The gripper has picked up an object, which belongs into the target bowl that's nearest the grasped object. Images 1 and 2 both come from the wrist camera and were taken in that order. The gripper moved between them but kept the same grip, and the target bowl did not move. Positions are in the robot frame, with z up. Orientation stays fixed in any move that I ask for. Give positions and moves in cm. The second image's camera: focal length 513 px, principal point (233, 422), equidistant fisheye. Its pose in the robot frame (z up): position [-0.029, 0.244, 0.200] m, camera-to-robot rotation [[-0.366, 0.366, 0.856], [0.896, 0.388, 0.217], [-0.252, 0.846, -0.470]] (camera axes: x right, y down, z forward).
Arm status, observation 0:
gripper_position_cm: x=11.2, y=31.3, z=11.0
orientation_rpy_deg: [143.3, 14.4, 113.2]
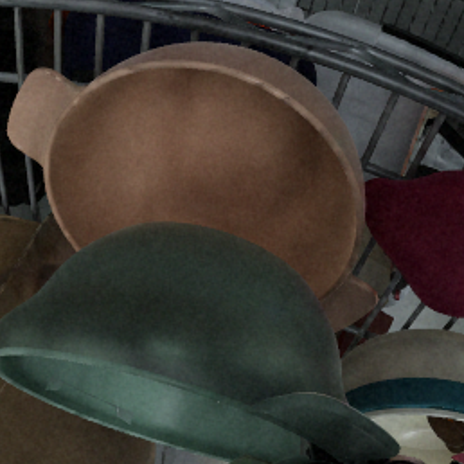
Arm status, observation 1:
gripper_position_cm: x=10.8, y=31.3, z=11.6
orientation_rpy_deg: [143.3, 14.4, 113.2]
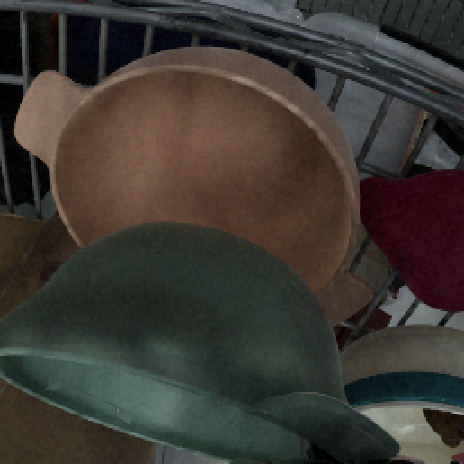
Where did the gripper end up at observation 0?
x=11.2, y=31.3, z=11.0
